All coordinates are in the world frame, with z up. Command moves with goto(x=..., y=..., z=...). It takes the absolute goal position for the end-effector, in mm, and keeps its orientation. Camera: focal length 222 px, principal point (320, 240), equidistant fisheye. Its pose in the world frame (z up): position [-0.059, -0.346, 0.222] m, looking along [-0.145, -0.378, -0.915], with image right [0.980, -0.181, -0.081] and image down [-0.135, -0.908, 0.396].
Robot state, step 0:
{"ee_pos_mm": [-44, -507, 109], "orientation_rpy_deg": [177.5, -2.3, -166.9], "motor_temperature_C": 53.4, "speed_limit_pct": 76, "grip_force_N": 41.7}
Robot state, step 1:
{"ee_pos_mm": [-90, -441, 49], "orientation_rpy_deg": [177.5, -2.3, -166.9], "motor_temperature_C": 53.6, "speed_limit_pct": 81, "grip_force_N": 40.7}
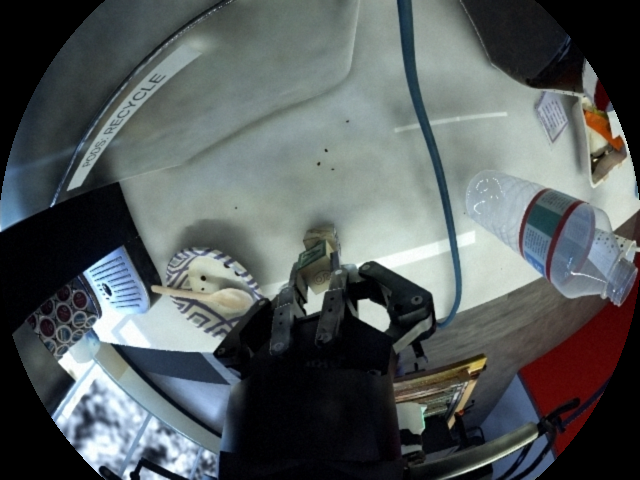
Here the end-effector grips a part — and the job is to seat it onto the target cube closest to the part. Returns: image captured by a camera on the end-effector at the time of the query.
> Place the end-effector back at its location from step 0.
goto(x=-44, y=-507, z=109)
